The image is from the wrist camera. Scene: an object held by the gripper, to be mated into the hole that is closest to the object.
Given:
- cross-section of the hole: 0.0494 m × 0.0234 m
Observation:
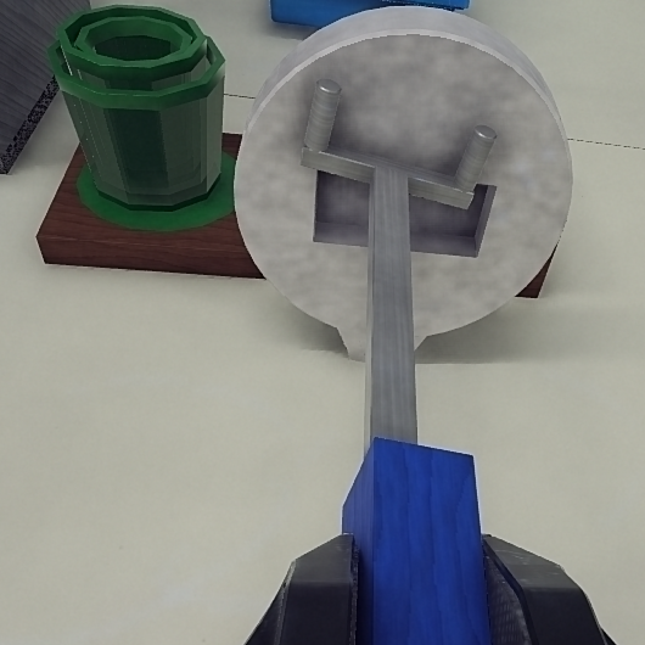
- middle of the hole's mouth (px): (401, 214)

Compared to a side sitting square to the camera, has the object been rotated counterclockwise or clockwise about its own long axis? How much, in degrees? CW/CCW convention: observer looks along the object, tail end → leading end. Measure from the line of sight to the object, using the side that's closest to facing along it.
19° clockwise
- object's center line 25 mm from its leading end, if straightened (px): (398, 195)
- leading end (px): (397, 140)

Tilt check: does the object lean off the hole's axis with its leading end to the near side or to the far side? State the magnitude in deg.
0°
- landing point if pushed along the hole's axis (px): (397, 137)

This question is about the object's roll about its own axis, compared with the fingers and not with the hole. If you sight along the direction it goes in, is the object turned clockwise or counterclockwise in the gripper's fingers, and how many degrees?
Clockwise, 15 degrees

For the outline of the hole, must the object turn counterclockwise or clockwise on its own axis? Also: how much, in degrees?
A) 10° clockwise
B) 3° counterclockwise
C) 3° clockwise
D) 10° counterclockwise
D

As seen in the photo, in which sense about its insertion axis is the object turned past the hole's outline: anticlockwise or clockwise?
clockwise
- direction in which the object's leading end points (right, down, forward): [0.02, -0.80, 0.60]
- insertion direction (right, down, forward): [0.01, -0.80, 0.60]
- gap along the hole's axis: 1.8 mm

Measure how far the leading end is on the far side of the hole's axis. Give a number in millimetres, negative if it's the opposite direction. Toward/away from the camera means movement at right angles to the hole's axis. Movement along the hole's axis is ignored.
-22.4

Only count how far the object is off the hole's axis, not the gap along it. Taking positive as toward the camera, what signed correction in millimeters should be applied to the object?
-22.4 mm
